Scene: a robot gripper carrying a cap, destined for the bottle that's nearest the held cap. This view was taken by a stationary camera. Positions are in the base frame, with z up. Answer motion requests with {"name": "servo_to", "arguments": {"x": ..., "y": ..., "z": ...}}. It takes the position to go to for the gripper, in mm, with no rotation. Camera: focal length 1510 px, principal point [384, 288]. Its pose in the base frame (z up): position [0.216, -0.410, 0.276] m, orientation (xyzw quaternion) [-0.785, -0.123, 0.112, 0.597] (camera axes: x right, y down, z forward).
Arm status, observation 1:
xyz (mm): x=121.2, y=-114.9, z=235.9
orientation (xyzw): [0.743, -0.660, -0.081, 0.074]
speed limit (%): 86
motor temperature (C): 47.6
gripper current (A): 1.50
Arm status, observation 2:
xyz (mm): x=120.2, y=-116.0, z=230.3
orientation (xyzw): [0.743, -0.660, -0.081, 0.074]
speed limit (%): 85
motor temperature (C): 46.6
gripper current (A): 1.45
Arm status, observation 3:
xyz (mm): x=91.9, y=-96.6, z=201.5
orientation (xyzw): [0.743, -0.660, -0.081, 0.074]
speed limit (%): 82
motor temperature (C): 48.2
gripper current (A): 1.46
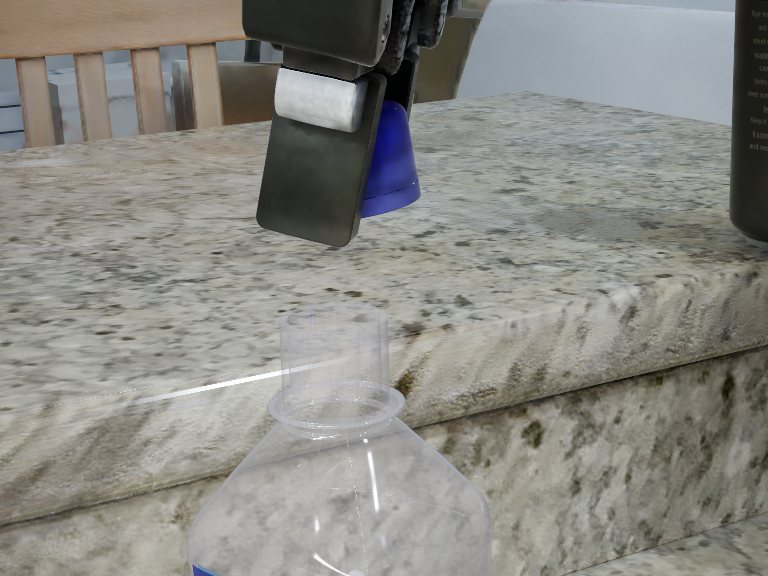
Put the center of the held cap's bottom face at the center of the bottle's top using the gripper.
{"name": "servo_to", "arguments": {"x": 86.7, "y": -98.3, "z": 175.3}}
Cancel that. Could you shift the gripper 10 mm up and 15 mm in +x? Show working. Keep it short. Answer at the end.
Now at x=91.9, y=-96.6, z=201.5
Move by x=15.0, y=0.0, z=10.0
x: 91.9 + 15.0 = 106.9
y: -96.6 + 0.0 = -96.6
z: 201.5 + 10.0 = 211.5
=> {"name": "servo_to", "arguments": {"x": 106.9, "y": -96.6, "z": 211.5}}
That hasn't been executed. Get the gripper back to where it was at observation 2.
{"name": "servo_to", "arguments": {"x": 120.2, "y": -116.0, "z": 230.3}}
